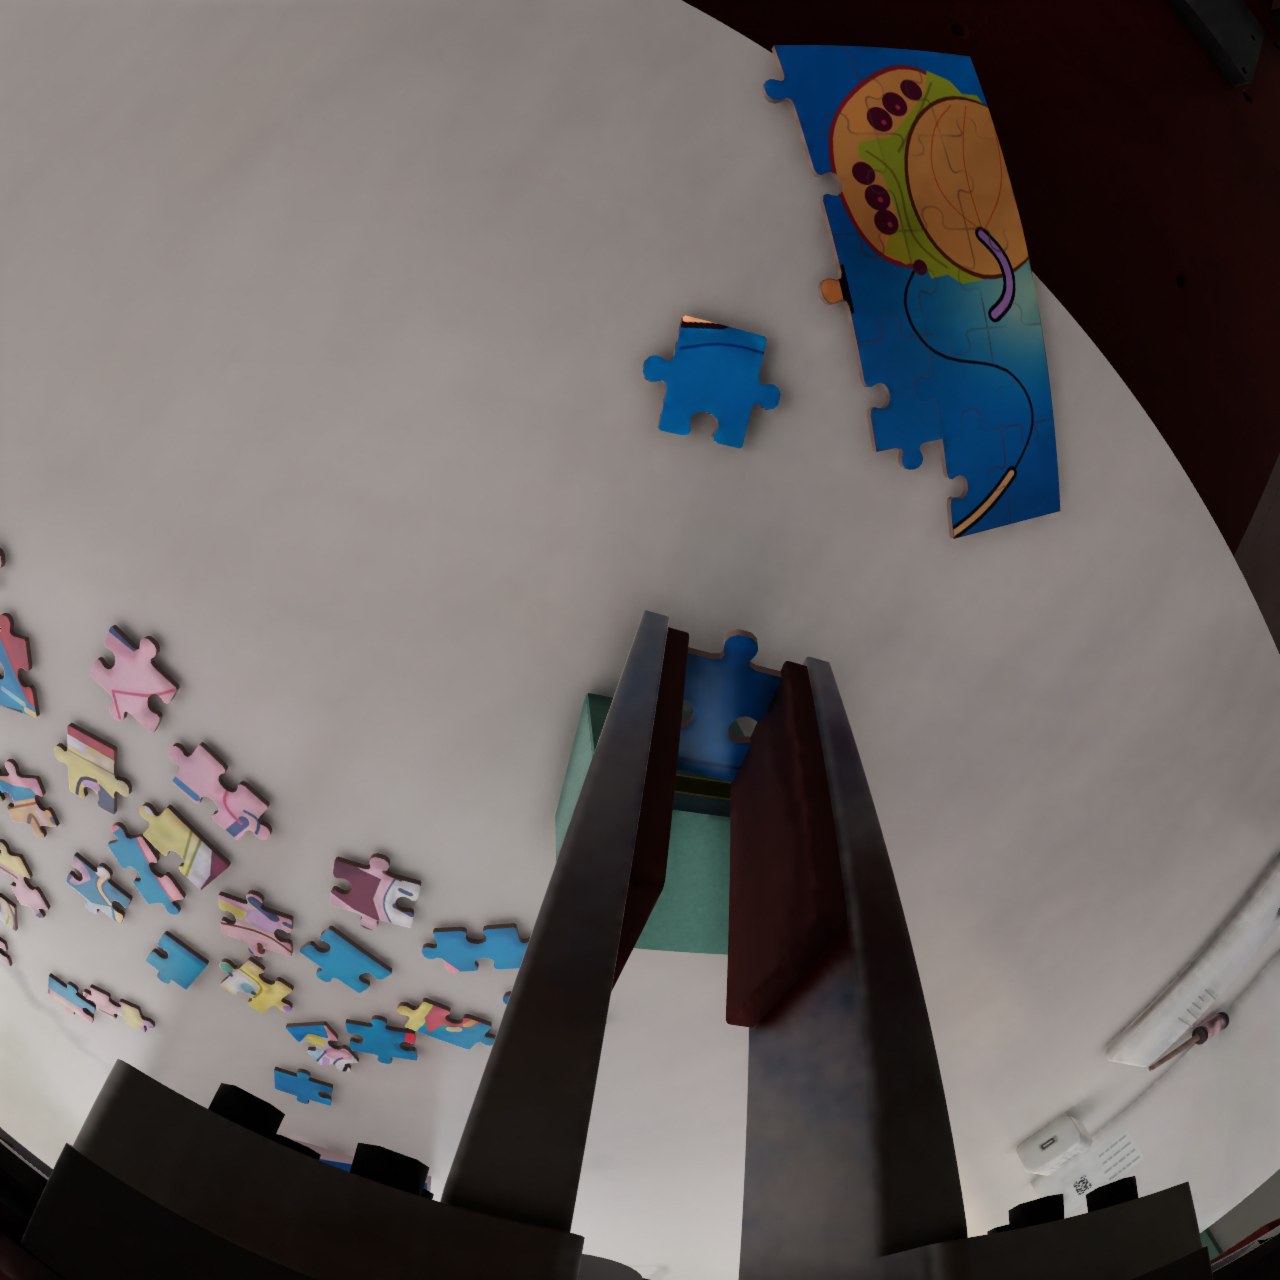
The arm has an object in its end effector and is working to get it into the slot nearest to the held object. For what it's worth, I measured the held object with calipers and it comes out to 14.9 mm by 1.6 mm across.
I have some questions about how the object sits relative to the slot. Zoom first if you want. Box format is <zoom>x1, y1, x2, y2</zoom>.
<zoom>520, 610, 800, 890</zoom>
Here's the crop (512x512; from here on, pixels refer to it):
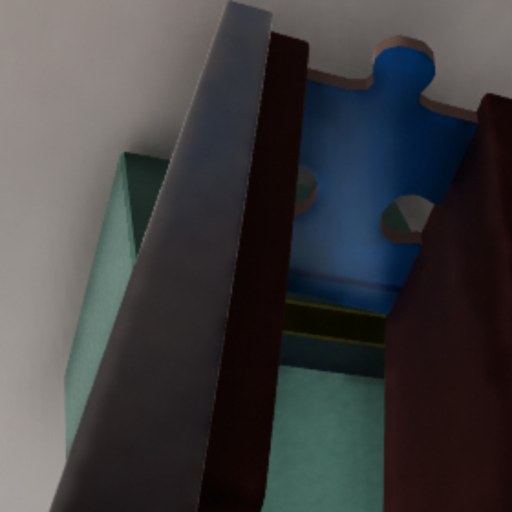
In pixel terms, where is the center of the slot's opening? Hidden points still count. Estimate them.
(302, 318)
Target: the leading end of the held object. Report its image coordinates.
(311, 291)
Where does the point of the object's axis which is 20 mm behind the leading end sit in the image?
(390, 97)
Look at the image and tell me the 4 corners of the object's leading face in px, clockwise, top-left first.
(224, 264), (397, 304), (397, 317), (222, 276)
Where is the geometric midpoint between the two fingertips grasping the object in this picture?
(351, 185)
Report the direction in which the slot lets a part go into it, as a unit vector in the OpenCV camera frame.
[-0.26, 0.92, 0.31]
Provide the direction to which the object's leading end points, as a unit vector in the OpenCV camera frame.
[-0.24, 0.81, 0.53]
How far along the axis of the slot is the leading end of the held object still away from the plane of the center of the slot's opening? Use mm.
3.8 mm
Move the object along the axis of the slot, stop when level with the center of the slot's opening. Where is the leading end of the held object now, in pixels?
(298, 329)
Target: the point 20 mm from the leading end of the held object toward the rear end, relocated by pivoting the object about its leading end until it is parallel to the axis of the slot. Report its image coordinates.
(386, 69)
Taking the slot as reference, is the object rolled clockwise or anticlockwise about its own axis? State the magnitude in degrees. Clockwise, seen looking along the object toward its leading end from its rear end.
Clockwise, 9°
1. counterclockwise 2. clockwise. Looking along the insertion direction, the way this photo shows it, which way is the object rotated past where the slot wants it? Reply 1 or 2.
2
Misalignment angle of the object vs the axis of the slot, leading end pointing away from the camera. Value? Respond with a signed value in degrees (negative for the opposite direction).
+14
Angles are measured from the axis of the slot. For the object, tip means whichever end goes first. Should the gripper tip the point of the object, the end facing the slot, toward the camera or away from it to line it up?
Toward the camera
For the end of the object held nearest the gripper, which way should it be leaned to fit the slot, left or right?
left
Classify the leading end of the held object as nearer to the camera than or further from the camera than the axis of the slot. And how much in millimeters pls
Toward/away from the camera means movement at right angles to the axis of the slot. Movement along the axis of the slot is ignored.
Nearer, 1.9 mm
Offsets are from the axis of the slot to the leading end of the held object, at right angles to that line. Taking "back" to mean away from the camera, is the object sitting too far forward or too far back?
too far forward
